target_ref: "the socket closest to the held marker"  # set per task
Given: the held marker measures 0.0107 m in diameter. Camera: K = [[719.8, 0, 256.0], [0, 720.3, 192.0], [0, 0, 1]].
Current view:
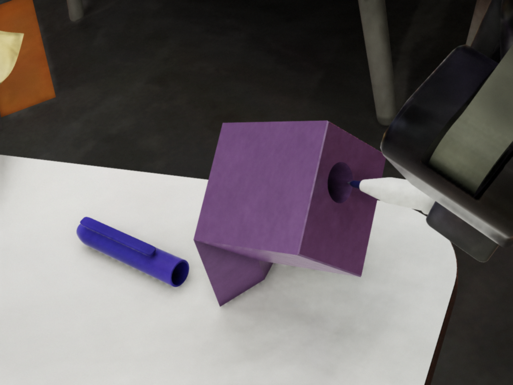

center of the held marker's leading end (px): (347, 182)
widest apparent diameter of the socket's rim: 41 px
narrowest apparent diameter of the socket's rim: 25 px
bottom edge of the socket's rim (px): (339, 203)
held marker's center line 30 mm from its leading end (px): (419, 195)
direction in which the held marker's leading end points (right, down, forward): [-0.68, -0.15, 0.72]
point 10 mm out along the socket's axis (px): (363, 183)
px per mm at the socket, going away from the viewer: 1.7
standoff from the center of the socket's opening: 3 mm
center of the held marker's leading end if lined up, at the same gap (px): (347, 183)
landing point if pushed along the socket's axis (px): (340, 182)
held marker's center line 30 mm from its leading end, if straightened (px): (422, 186)
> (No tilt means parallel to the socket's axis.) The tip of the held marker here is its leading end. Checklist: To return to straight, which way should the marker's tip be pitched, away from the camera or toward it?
The tip should be pitched 2° toward the camera.
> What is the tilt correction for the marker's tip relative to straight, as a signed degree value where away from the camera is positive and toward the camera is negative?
-2°
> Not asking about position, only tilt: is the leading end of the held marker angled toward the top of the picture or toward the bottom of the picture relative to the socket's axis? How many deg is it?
up, 6 deg
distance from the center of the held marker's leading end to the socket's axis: 0 mm
